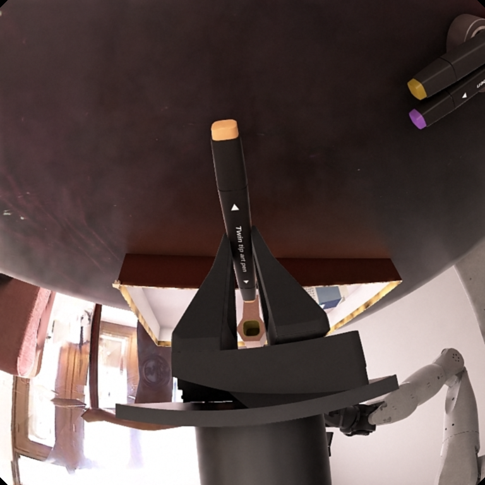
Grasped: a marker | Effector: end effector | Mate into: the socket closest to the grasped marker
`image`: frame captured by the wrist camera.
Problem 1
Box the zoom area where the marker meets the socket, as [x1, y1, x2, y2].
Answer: [200, 250, 310, 360]
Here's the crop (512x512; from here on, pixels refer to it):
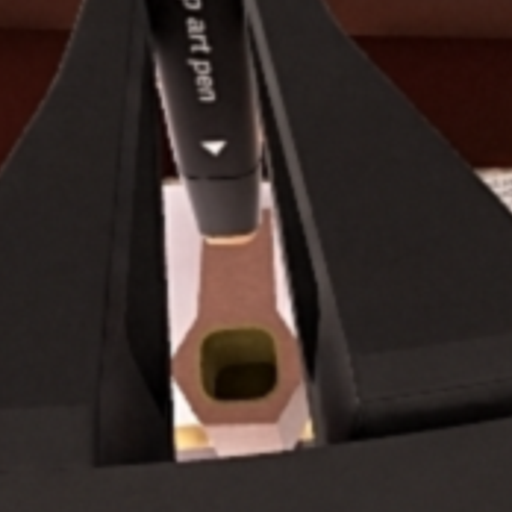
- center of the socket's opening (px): (238, 364)
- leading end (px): (229, 220)
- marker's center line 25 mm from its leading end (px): (219, 155)
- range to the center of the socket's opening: 29.1 cm
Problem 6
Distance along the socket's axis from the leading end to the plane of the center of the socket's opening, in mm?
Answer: Can't tell exactly from this far: about 73 to 103 mm. A closer look would settle it.
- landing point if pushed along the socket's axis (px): (262, 352)
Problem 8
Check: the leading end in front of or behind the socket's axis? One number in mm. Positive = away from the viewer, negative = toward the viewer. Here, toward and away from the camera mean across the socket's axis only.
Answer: 1.3
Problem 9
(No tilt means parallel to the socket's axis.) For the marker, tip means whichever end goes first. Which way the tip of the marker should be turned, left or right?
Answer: It should be turned to the right.
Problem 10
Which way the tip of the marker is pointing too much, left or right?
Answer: It points too much to the left.
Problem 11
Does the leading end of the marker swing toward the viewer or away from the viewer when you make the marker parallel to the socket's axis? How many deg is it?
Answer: away, 3°
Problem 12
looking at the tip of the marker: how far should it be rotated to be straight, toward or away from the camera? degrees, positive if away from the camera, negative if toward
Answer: +3°
